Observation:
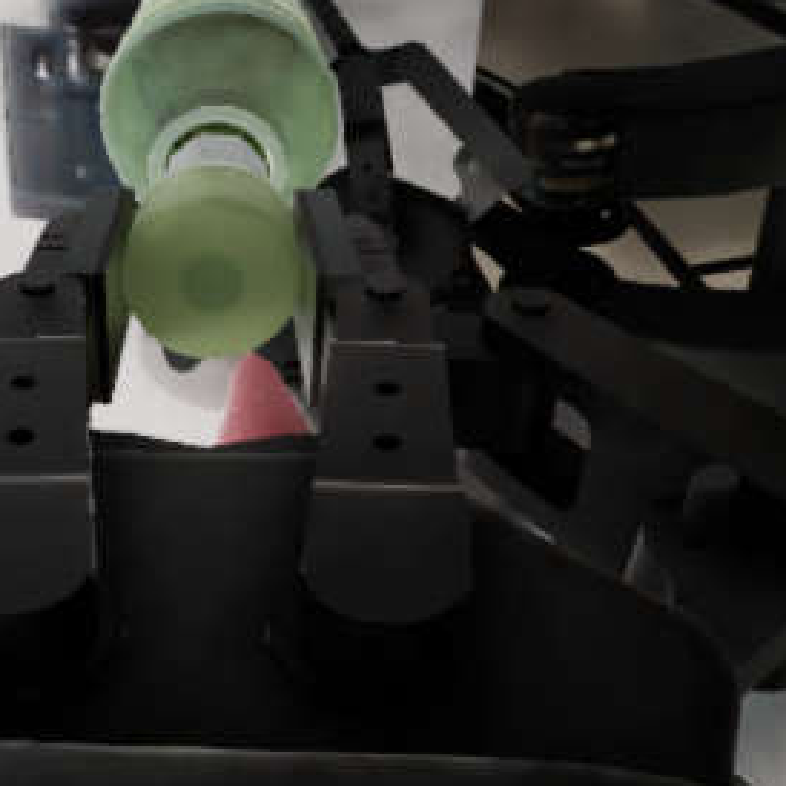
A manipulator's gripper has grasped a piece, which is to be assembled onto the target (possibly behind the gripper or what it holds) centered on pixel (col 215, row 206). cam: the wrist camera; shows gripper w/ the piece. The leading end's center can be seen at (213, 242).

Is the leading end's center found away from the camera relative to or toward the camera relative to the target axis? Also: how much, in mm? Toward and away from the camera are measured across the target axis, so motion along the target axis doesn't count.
Toward, 11 mm
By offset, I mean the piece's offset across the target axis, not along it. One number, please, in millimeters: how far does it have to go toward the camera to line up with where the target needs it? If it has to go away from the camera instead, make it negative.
-11 mm
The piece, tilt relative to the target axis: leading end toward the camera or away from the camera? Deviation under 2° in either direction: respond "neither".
Away
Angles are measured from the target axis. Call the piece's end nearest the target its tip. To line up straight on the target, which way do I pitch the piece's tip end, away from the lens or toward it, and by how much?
Toward the lens, 7.7°
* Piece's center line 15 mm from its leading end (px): (212, 276)
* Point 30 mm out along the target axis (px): (212, 277)
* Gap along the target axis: 37 mm
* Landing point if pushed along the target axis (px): (217, 158)
